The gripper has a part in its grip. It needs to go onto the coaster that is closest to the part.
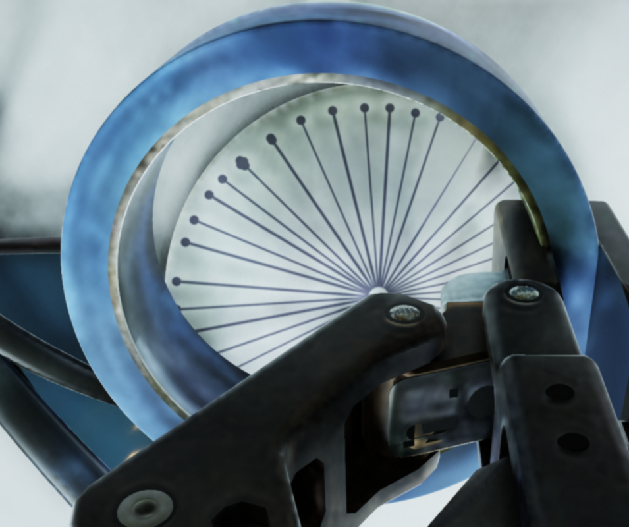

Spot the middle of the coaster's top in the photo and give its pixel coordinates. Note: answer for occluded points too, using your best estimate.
(379, 295)
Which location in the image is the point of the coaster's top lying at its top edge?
(379, 81)
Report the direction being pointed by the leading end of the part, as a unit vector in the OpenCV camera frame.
[-0.01, -0.40, 0.91]
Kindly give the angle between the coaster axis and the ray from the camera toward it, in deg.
10
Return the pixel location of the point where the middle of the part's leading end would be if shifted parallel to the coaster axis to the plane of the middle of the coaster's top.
(330, 233)
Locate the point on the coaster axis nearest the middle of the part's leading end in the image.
(397, 315)
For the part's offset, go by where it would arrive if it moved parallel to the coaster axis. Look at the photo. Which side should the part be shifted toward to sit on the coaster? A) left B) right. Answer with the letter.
B
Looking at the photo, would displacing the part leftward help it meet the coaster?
No
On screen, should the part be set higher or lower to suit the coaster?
lower
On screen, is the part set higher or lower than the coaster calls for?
higher
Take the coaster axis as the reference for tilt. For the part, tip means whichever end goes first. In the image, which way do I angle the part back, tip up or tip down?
Tip down
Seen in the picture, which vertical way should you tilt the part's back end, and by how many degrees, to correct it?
Up, 19°
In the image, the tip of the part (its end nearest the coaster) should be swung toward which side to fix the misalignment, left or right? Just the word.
left
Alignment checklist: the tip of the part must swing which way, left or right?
left
